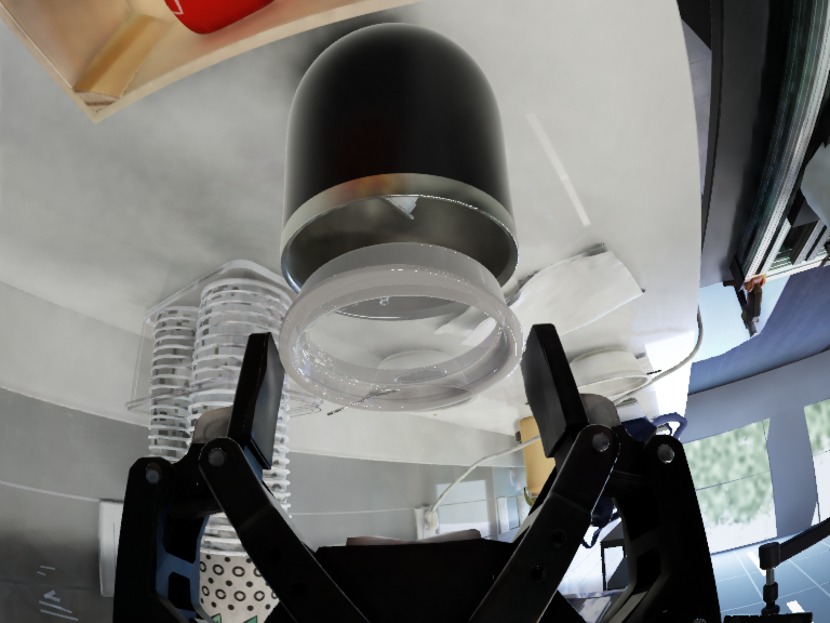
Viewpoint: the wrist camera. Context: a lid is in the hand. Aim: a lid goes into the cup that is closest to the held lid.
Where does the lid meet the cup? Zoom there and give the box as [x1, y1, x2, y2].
[160, 160, 530, 530]
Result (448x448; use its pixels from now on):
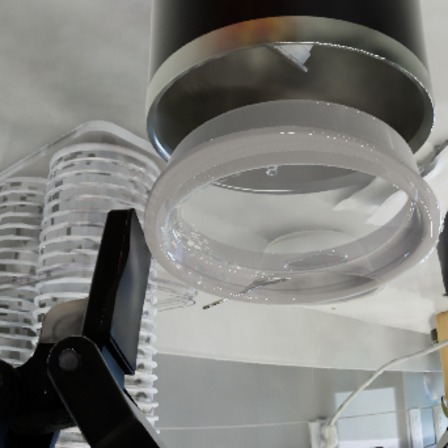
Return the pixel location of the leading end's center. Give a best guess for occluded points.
(292, 191)
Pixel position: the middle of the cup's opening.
(291, 135)
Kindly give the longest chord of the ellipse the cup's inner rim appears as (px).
274 px
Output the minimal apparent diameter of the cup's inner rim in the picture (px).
145 px
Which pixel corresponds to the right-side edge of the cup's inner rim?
(426, 131)
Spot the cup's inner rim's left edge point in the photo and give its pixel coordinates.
(155, 142)
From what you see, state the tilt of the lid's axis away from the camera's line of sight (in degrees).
54°
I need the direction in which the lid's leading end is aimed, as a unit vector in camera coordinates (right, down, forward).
[-0.06, -0.79, 0.61]
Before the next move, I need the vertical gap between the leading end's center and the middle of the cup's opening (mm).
11 mm
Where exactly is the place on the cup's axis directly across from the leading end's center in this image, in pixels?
(292, 173)
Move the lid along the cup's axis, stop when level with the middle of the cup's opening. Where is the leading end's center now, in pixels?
(291, 156)
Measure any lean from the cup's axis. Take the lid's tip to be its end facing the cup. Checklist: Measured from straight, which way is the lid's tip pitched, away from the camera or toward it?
The tip is pitched 12° away from the camera.
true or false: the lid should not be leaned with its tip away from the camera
true
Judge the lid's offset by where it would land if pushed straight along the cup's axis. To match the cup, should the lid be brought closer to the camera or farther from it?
Closer
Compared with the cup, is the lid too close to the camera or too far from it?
Too far
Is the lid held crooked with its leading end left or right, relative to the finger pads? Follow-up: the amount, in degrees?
0°
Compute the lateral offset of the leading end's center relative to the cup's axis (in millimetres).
12 mm
